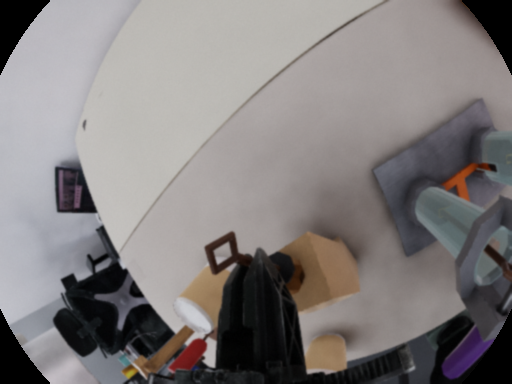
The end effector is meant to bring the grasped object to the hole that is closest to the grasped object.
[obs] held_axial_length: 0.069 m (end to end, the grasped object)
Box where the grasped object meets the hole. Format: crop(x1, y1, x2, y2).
crop(140, 160, 330, 350)
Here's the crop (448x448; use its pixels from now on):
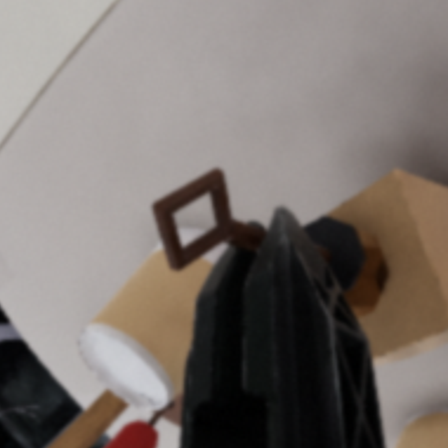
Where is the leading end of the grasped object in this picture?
[327, 258]
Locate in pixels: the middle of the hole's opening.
[345, 274]
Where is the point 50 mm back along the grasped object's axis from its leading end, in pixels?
[221, 228]
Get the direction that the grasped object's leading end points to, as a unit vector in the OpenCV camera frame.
[0.54, 0.45, 0.71]
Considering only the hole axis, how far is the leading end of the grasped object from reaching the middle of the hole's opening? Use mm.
7.7 mm
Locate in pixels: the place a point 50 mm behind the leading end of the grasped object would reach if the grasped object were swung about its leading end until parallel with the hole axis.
[184, 238]
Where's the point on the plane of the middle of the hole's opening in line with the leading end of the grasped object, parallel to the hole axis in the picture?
[343, 260]
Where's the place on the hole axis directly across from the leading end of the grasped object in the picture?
[329, 273]
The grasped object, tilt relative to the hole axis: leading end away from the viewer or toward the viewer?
away
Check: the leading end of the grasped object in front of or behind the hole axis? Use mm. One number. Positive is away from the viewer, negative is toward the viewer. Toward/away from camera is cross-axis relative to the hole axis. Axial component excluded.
+1.5
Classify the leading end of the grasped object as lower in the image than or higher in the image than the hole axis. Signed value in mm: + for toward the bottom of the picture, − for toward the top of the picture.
-4.3
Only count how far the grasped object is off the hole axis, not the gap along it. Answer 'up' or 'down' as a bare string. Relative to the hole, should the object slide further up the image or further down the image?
down
